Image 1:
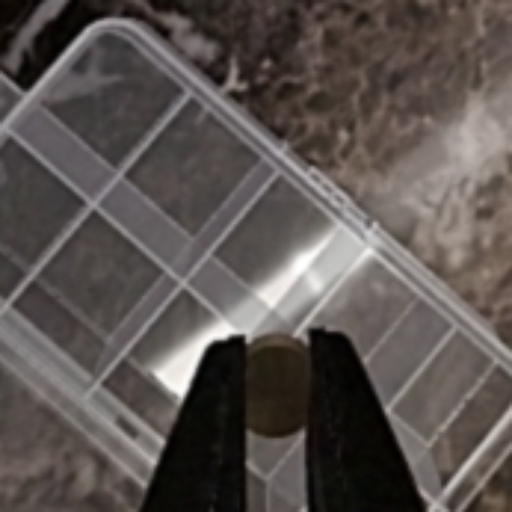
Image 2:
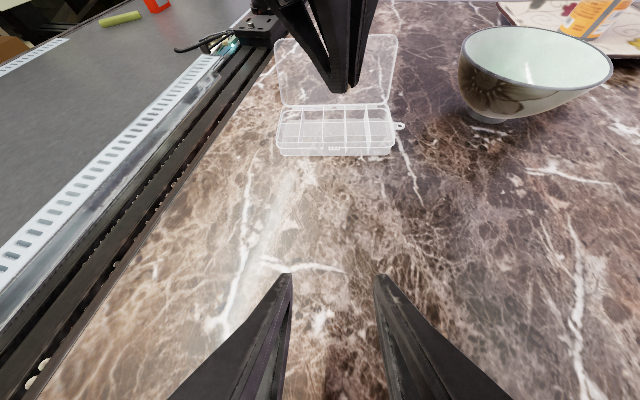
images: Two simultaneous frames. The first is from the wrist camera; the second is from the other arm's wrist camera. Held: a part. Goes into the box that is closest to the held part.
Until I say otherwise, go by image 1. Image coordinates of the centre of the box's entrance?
(275, 265)
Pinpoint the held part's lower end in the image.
(275, 370)
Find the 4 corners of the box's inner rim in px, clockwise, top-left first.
(279, 172), (365, 247), (272, 359), (185, 283)
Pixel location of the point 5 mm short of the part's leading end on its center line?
(275, 395)
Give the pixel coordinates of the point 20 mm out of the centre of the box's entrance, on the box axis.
(276, 321)
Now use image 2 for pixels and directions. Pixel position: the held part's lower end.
(343, 91)
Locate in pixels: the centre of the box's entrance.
(334, 131)
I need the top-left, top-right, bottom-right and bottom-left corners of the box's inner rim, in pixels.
(323, 122), (345, 122), (346, 141), (322, 142)
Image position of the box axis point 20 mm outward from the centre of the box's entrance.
(334, 115)
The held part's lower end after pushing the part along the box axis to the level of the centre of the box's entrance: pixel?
(340, 136)
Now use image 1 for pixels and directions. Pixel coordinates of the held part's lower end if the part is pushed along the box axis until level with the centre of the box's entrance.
(274, 218)
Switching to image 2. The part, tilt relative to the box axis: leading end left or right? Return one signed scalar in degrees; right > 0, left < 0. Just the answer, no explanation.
-0.2
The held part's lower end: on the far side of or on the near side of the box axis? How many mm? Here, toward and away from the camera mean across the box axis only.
6.9 mm to the near side
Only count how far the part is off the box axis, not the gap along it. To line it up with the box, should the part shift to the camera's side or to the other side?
the other side
